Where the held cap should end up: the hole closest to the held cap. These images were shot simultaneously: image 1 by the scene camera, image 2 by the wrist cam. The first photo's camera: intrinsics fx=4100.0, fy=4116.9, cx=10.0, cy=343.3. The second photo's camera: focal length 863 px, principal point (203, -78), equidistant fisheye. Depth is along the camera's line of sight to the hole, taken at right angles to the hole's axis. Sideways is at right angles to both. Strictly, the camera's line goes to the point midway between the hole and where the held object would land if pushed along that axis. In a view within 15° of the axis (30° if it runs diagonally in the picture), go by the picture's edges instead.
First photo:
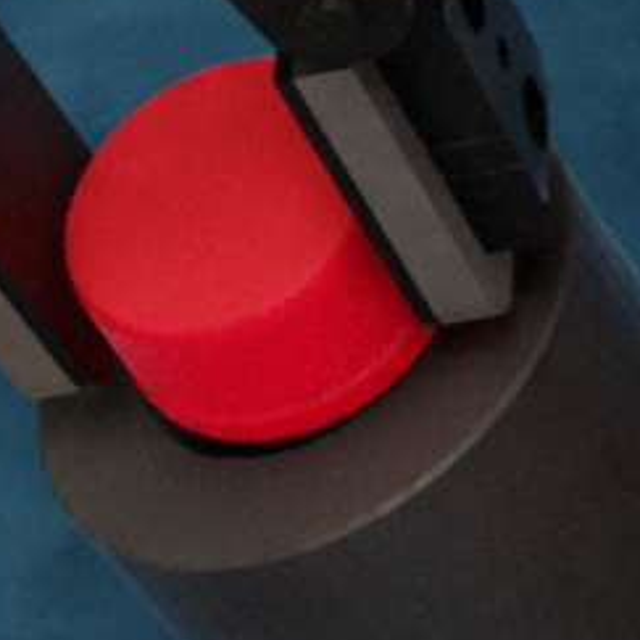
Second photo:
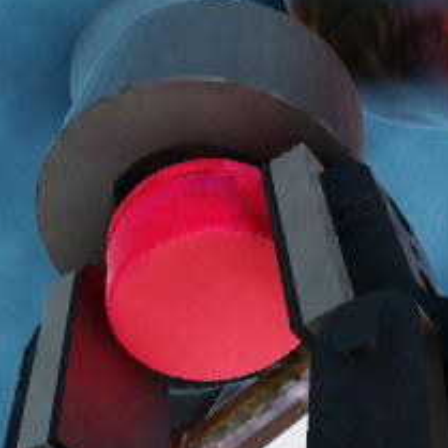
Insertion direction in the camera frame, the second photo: [0.10, -0.26, 0.96]
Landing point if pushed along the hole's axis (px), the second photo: (211, 230)
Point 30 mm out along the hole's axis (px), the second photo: (177, 360)
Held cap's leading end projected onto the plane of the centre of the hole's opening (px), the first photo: (308, 317)
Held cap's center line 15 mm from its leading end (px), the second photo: (215, 305)
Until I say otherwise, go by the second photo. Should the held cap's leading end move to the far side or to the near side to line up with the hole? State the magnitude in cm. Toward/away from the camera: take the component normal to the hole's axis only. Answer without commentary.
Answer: Far side, 0.03 cm
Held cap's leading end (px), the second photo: (209, 242)
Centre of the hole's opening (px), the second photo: (201, 230)
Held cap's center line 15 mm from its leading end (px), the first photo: (227, 198)
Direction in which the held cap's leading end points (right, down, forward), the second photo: [-0.05, -0.27, 0.96]
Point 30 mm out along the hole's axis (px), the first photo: (130, 101)
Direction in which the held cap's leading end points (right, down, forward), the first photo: [0.42, 0.54, 0.73]
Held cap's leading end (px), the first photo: (291, 295)
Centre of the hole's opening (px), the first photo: (296, 314)
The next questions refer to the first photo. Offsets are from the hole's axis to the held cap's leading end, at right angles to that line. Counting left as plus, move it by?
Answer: 0.7 mm
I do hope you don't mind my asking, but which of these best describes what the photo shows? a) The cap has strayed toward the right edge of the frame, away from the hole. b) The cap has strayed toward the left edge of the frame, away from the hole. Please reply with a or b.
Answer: a
